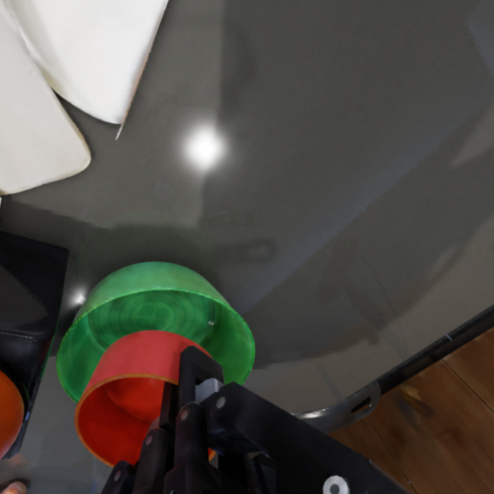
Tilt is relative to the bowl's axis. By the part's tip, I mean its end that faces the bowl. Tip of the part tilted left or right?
Right
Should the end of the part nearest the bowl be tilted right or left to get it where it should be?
left
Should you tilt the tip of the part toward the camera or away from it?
toward
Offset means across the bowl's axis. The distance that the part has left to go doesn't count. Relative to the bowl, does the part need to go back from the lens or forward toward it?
Back from the lens, 4.6 mm.
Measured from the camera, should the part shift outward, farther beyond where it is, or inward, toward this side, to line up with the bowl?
Outward
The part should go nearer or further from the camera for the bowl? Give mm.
Further, 4.6 mm.
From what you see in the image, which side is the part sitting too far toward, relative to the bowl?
The right
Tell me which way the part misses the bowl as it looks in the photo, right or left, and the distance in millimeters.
Right, 1.3 millimeters
